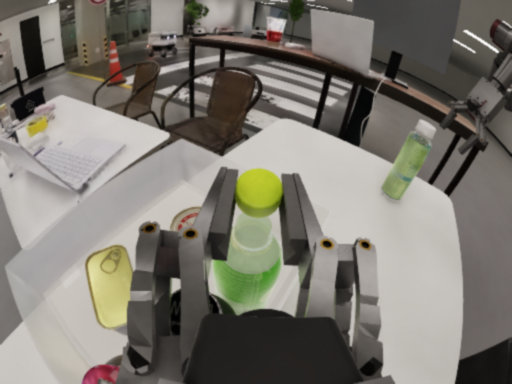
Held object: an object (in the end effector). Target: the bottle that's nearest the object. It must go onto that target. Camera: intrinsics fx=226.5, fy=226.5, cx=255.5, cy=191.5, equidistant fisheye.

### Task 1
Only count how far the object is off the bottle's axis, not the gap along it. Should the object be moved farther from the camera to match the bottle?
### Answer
No
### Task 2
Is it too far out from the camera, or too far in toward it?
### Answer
Too far out from the camera, 8.3 mm.
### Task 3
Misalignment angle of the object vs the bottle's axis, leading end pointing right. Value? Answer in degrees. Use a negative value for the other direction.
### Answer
+1
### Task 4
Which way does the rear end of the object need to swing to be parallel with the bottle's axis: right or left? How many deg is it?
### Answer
right, 1°
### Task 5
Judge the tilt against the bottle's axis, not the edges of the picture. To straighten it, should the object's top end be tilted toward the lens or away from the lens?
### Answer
Away from the lens, 17 degrees.
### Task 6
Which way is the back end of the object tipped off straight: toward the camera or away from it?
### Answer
The back end is tipped toward the camera.
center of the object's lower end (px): (258, 196)
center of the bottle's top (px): (254, 223)
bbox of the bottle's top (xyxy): [235, 210, 272, 238]
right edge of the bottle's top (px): (272, 227)
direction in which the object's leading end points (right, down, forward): [-0.06, 0.50, 0.86]
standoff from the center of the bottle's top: 18.7 mm
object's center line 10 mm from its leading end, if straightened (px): (260, 185)
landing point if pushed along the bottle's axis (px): (255, 215)
